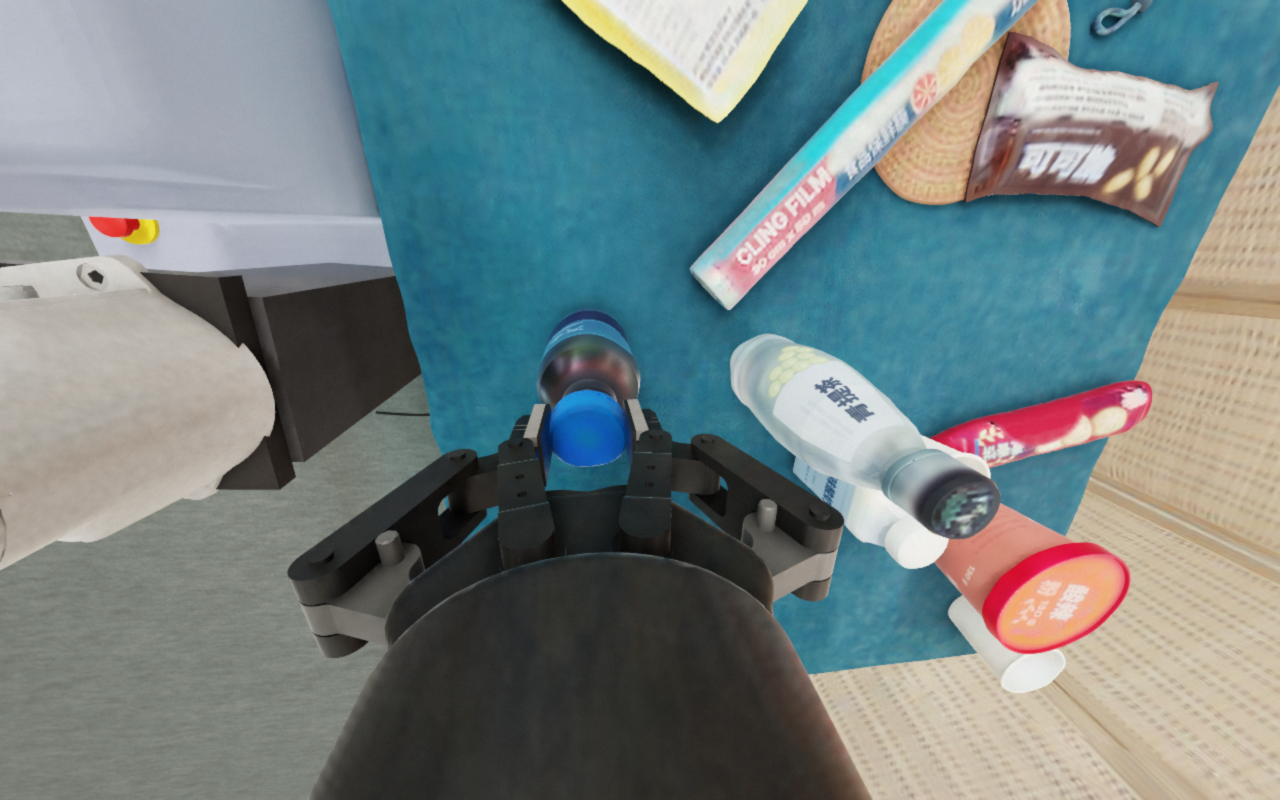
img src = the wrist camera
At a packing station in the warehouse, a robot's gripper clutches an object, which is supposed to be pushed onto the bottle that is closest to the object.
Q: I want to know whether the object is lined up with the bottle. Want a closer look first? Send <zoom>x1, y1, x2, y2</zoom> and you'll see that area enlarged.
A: <zoom>510, 350, 650, 490</zoom>
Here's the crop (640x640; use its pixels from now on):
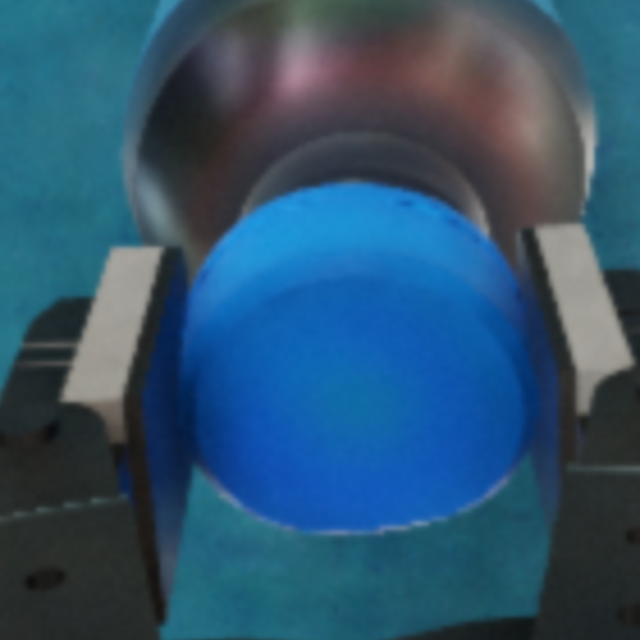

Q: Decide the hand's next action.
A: Swing the object's rear end 7 deg nearer to the camera, pivoting on its leading end. Move the object 1.9 mm further from the camera. Then guide it straight on.

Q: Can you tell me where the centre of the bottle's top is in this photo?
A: (361, 293)

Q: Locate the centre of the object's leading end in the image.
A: (357, 333)

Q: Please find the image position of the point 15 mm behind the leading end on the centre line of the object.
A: (357, 416)

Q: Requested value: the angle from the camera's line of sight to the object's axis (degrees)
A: 31 deg

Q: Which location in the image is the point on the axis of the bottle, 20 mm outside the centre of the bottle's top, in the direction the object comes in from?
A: (359, 373)

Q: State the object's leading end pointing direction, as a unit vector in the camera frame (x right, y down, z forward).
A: [-0.11, -0.47, 0.88]

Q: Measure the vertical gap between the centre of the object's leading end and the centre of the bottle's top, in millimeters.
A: 14.7 mm

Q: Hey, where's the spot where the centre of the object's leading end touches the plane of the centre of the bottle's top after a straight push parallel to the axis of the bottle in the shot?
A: (359, 276)

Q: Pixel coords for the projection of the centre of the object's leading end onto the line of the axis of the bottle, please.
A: (360, 350)

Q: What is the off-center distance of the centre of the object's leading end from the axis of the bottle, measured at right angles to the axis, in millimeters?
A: 2.0 mm
